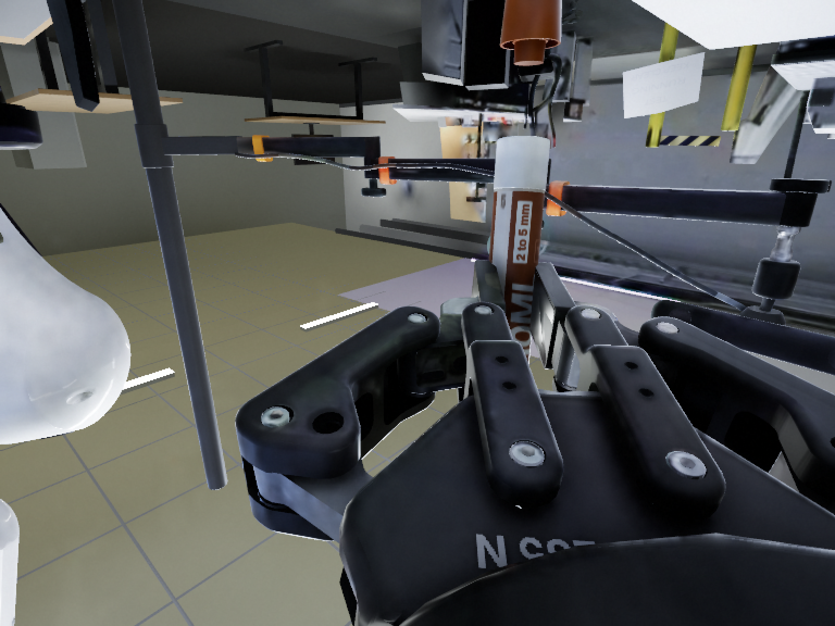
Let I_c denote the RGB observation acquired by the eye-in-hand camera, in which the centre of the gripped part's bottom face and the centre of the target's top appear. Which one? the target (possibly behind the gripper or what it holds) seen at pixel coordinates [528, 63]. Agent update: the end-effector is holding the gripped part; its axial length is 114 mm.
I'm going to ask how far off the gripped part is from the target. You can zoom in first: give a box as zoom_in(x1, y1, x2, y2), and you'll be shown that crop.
zoom_in(380, 0, 610, 230)
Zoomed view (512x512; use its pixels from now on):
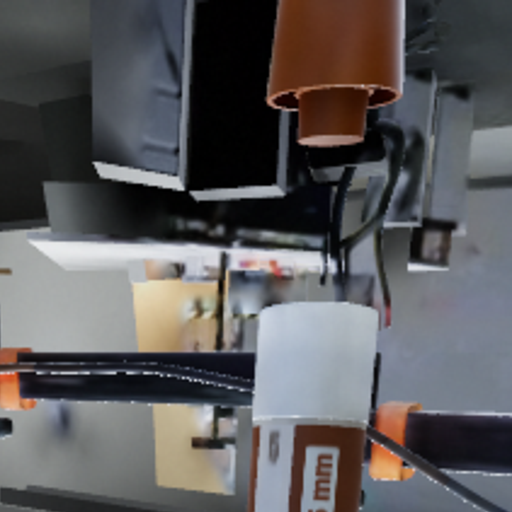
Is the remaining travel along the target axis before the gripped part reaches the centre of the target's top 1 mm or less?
No
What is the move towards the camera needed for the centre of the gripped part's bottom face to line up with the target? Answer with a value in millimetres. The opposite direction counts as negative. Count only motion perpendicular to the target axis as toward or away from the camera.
4.0
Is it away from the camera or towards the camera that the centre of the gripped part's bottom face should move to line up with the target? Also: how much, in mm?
Towards, 4.0 mm
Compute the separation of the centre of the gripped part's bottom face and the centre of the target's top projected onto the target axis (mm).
23.0 mm
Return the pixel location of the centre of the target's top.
[330, 140]
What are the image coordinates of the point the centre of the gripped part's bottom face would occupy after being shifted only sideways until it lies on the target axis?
[318, 312]
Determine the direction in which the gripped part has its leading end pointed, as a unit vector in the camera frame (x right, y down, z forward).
[0.05, -0.98, -0.18]
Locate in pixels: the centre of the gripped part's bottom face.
[318, 312]
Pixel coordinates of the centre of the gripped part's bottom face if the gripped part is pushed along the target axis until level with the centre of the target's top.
[330, 145]
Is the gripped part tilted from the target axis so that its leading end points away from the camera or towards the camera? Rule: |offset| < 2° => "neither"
Away
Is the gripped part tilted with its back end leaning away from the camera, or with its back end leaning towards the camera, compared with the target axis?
Towards
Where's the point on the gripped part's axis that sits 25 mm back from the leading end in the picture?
[305, 478]
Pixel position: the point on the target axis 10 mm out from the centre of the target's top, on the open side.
[325, 217]
